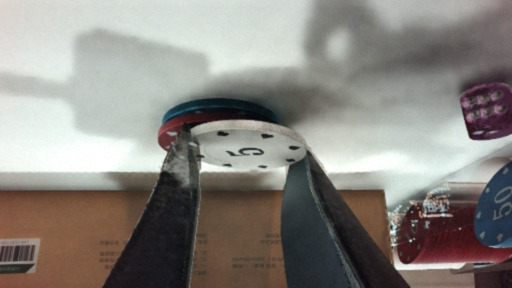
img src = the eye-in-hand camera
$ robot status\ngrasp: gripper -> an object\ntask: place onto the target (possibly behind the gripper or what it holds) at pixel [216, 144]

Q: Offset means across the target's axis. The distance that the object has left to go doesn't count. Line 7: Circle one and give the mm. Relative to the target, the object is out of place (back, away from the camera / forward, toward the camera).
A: Forward, toward the camera, 6.7 mm

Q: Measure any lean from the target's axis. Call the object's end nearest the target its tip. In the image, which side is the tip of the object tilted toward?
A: Right

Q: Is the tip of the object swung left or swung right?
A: It's swung right.

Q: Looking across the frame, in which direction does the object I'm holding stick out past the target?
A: To the right.

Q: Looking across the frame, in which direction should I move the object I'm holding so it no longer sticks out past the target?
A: To the left.
